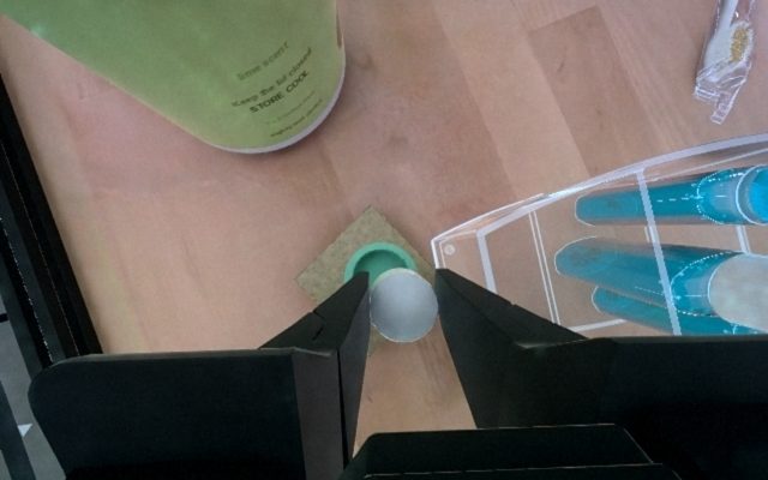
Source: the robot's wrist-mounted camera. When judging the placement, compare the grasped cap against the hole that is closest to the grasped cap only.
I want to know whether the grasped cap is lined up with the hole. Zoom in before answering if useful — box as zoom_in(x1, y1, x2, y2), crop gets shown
zoom_in(290, 230, 470, 410)
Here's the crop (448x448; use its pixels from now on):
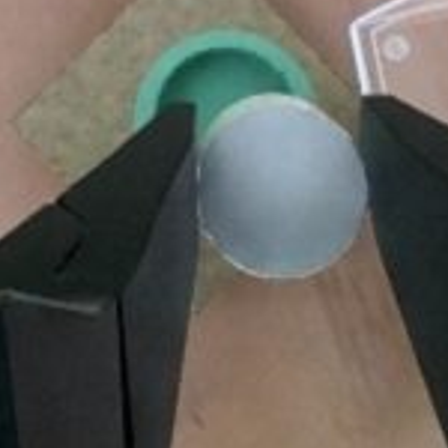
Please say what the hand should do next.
Shift the grasped cap 6.7 mm left and 4.8 mm toward the top of the picture. Then slide it straight in.
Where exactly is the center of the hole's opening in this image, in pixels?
(226, 122)
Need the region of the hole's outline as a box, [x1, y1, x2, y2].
[149, 46, 302, 199]
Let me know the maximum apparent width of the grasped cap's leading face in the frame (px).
154 px
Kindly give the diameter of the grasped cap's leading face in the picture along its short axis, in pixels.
152 px
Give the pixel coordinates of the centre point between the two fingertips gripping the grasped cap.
(274, 138)
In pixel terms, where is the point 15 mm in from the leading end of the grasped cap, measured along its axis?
(280, 187)
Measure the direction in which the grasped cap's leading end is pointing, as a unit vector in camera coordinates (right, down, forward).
[-0.02, 0.05, 1.00]
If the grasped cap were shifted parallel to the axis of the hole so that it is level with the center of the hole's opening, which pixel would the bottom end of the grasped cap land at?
(261, 148)
